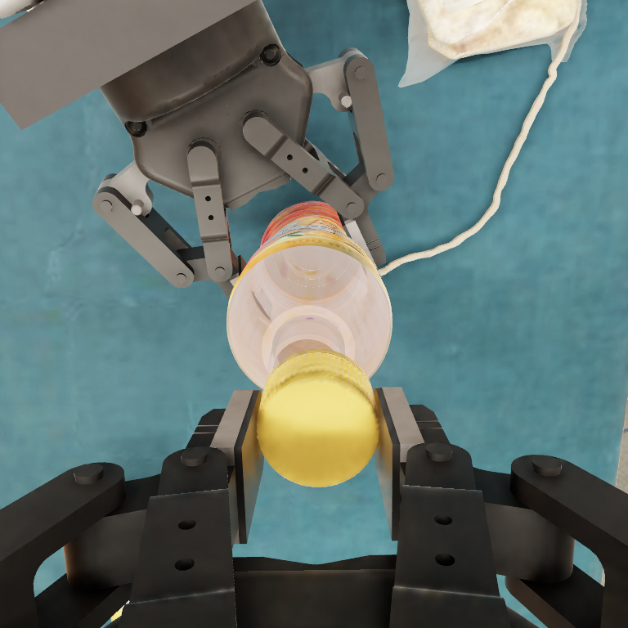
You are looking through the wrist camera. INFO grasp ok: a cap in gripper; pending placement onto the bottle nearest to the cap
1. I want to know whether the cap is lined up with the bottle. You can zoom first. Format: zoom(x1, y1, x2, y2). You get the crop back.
zoom(240, 290, 440, 490)
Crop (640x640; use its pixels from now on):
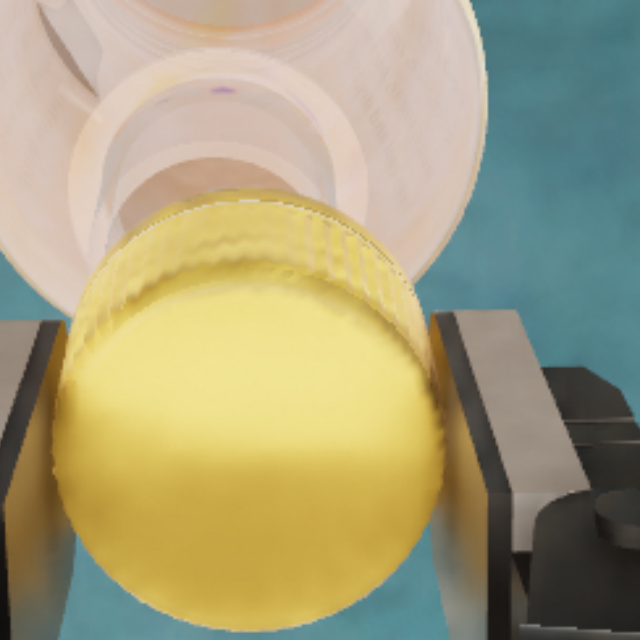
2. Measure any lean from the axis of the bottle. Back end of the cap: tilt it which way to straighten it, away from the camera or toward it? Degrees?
Away from the camera, 4°
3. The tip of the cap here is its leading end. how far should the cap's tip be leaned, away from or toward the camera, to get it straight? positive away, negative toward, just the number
-4°
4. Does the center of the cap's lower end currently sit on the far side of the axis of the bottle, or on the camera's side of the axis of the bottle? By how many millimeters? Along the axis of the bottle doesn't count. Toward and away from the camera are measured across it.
Camera's side, 1.9 mm
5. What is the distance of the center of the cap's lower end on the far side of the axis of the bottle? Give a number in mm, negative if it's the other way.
-1.9
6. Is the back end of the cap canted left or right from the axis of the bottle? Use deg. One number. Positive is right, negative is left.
+1
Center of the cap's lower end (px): [248, 360]
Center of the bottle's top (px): [215, 262]
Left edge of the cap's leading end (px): [68, 353]
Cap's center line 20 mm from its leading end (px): [249, 456]
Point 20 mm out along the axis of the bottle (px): [209, 346]
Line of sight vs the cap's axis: 21 degrees
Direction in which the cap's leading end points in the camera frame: [0.00, -0.21, 0.98]
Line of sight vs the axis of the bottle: 22 degrees
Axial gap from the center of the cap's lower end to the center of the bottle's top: 26.7 mm
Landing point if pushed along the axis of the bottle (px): [250, 246]
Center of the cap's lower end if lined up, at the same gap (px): [207, 379]
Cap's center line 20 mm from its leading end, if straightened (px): [246, 473]
